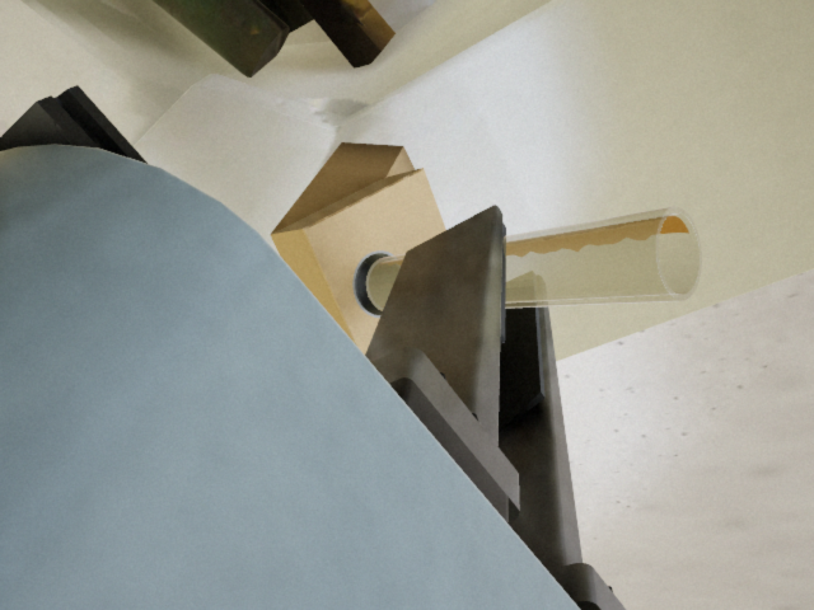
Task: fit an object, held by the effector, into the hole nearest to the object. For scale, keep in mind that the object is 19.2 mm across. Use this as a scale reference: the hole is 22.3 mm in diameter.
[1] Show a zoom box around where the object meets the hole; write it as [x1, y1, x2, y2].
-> [270, 130, 550, 410]
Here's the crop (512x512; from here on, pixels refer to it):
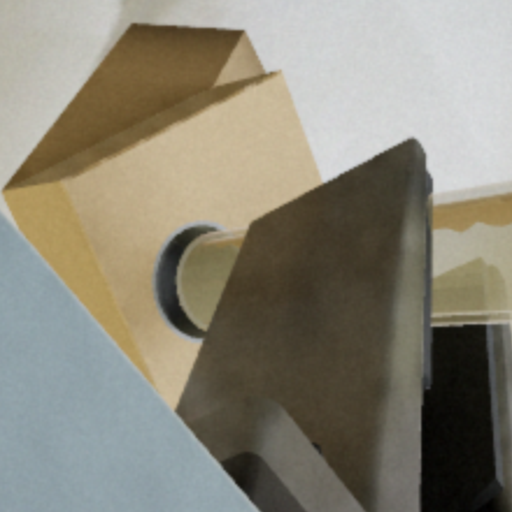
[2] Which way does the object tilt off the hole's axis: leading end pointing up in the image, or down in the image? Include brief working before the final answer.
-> Leading end at [218, 283]
50 mm back along its center line: [416, 262]
If it were straight, that would be at [418, 282]
The difference has a component of 20.3 px up in the image
At about 6.71 px/mm, that's 20.3 / 6.71 = 3.0 mm
Its tail end leans asin(3.0 / 50) = 3° that way, so its leading end points down in the image
Answer: down
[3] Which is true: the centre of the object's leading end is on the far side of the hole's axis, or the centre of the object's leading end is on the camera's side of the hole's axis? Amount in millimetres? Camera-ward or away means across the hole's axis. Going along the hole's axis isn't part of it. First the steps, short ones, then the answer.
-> Leading end at [218, 283], hole at [204, 282]
Gap along the axis ≈ 9.4 mm
Pushed straight in, it lands at [189, 283]
Its miss has a component of 14.7 px towards the camera
Scale that way ≈ 4.2 px/mm
Offset = 14.7 / 4.2 = 3.5 mm
Answer: camera's side, 3.5 mm
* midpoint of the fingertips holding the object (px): [376, 253]
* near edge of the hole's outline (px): [156, 282]
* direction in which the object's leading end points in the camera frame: [-0.61, 0.04, 0.79]
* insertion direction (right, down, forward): [-0.62, -0.03, 0.79]
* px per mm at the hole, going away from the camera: 4.2
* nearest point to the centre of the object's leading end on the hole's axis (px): [233, 282]
